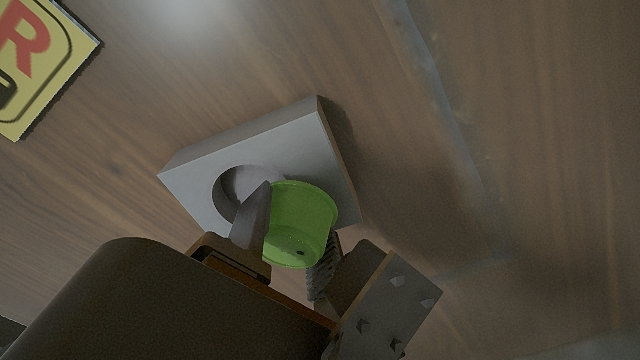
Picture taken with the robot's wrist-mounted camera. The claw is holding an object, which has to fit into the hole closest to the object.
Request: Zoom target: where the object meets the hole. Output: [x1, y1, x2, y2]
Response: [150, 70, 440, 360]
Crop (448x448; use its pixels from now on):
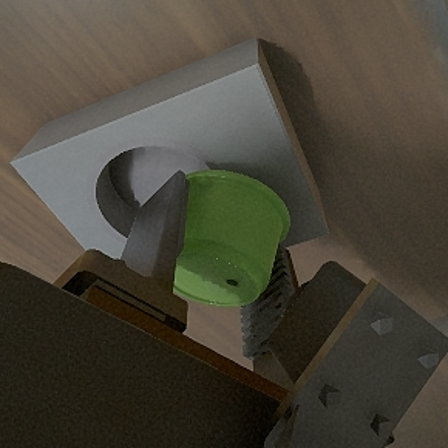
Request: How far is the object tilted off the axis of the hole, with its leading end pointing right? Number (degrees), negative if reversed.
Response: 8
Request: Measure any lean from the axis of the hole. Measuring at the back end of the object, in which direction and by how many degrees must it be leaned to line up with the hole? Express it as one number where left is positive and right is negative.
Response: -8°
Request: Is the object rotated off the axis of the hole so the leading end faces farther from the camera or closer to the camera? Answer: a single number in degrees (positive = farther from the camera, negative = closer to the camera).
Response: -15
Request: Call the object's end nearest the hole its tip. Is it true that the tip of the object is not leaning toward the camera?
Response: No
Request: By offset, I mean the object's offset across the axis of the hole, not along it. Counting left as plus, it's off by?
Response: -27.5 mm
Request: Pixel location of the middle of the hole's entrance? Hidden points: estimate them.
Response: x=161, y=201
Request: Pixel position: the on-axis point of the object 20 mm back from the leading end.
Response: x=216, y=254
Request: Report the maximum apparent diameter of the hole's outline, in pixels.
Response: 130
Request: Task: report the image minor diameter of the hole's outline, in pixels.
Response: 100
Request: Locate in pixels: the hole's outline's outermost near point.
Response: x=167, y=147
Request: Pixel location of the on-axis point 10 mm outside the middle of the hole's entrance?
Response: x=156, y=216
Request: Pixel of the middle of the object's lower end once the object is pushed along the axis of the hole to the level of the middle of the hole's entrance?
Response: x=229, y=201
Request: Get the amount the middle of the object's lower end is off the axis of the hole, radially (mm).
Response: 28.1
